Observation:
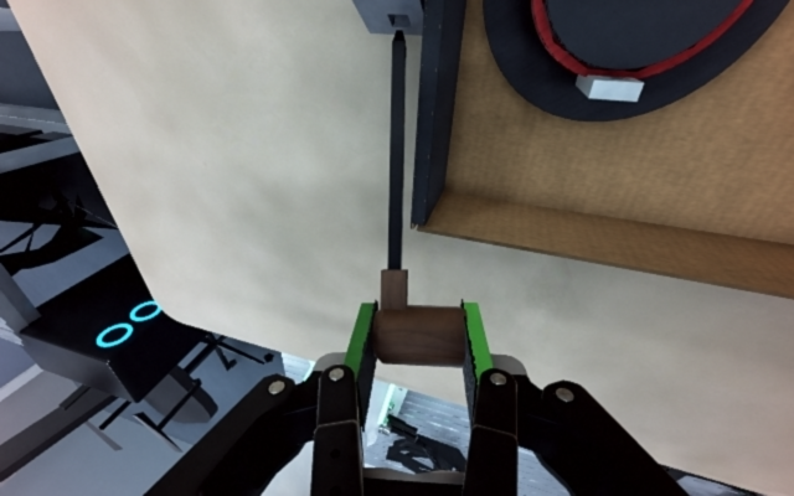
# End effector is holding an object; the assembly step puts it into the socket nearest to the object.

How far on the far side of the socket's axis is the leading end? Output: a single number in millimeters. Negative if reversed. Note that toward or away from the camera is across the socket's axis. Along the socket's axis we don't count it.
2.5
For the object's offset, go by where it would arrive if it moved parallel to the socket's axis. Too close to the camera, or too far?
Too far.
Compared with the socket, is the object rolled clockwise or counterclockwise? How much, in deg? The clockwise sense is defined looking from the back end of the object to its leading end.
Can't tell exactly from this view: somewhere between 24° clockwise and 12° counterclockwise. A closer look or another angle would help.
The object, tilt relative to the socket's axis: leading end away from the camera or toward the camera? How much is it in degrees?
Away, 6°
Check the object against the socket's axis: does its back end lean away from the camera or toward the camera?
Toward
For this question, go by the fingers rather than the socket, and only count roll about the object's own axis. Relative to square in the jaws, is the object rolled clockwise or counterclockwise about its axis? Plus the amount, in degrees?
Hard to tell from this view: probably between 30° clockwise and 6° counterclockwise. A closer look or another angle would help.
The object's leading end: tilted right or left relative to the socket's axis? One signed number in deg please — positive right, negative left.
-8
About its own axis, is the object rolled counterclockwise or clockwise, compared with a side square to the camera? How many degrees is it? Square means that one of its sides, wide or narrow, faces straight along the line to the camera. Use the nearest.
Unclear from this view: probably between 11° clockwise and 25° counterclockwise. I'd look again from closer, or from another side.
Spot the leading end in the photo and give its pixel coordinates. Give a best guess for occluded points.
(399, 31)
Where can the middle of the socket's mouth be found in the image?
(399, 21)
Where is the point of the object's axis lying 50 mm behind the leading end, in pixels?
(397, 143)
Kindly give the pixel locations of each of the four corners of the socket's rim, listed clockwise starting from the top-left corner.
(386, 14), (407, 14), (412, 27), (392, 27)
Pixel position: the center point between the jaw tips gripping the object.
(418, 322)
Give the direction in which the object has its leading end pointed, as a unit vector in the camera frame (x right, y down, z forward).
[0.02, -1.00, 0.01]
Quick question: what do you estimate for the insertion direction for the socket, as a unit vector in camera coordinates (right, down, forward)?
[0.17, -0.98, -0.07]
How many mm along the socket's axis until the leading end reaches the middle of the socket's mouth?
3.0 mm
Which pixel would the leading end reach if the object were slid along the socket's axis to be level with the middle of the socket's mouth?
(400, 24)
